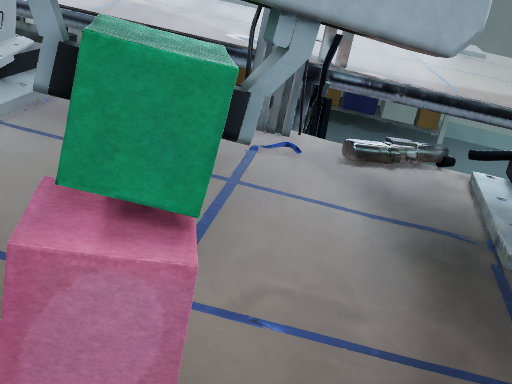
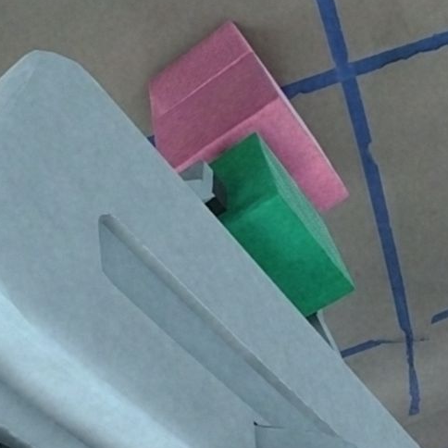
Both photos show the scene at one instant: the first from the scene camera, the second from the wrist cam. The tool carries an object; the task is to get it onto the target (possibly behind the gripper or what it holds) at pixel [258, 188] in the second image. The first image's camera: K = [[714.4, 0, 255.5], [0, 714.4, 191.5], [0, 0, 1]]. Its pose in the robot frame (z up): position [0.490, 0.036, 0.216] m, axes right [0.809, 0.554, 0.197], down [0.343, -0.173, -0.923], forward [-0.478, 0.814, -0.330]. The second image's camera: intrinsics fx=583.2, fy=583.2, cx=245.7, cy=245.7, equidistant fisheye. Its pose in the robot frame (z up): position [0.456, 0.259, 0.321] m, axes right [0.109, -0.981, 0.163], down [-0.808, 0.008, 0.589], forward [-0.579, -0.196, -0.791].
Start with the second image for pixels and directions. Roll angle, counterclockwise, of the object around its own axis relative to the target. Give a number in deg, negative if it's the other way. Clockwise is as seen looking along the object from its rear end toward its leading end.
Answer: 1.1
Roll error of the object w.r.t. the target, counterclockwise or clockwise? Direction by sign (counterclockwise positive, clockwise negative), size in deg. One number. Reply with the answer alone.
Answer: 1.1
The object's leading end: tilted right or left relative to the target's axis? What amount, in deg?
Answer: right, 2.6°
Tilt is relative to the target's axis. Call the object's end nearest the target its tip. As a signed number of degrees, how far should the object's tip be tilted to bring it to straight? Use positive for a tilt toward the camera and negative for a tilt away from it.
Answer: +5.5°
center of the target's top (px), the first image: [113, 216]
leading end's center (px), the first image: [132, 175]
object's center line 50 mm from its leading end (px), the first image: [169, 37]
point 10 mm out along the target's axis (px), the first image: [117, 189]
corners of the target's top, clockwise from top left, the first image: [42, 174], [196, 197], [200, 266], [6, 240]
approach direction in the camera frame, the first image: [-0.20, 0.92, 0.33]
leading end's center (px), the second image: [236, 211]
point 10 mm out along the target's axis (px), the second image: [262, 201]
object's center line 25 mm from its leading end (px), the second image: [242, 245]
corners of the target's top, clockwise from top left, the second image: [156, 181], [281, 95], [350, 196], [238, 268]
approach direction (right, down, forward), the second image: [-0.16, -0.59, 0.79]
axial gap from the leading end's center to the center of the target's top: 12.0 mm
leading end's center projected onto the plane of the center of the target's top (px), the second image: [232, 196]
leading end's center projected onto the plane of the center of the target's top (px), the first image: [127, 206]
